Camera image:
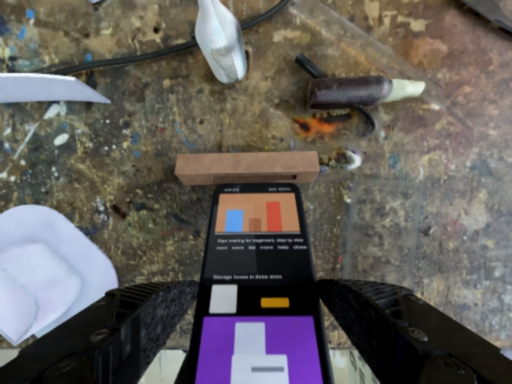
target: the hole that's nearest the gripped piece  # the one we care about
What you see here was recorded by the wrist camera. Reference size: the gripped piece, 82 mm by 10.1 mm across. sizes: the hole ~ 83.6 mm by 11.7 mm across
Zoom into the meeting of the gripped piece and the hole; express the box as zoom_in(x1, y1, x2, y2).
zoom_in(60, 84, 360, 384)
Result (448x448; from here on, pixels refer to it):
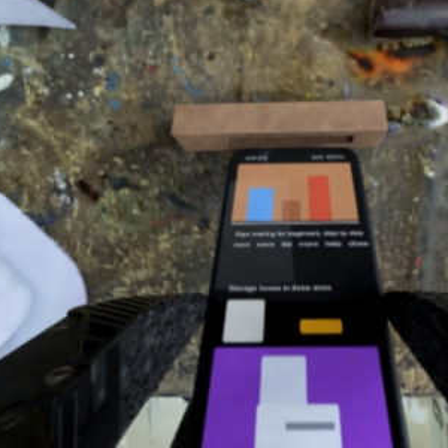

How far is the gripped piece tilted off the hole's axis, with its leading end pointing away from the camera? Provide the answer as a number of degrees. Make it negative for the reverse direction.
12

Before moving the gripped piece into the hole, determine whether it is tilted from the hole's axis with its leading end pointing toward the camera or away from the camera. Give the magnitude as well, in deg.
away, 12°

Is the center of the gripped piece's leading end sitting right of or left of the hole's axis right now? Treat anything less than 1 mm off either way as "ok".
right

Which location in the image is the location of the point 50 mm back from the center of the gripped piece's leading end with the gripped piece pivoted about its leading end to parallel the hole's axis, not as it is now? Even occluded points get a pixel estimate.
[295, 228]

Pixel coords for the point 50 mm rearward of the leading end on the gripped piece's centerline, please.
[294, 223]

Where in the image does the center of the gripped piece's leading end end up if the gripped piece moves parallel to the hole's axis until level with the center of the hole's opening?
[293, 140]

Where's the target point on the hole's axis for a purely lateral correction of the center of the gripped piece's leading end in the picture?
[290, 150]

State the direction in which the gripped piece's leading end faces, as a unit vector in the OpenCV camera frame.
[0.00, -0.82, 0.57]

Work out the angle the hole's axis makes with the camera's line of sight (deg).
64°

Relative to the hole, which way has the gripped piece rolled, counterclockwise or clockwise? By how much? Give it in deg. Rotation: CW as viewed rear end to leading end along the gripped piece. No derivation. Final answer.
0°

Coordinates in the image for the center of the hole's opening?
[290, 140]

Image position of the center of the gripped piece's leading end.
[294, 150]

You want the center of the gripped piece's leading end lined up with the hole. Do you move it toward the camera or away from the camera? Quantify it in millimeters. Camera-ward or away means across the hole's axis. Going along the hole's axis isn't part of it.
Can't tell exactly from this view: somewhere between 2.0 mm toward and 8.0 mm away. A closer look or another angle would help.

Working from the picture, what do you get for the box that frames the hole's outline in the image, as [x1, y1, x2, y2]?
[225, 135, 354, 145]

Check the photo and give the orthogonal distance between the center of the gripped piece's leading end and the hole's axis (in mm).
2.6 mm
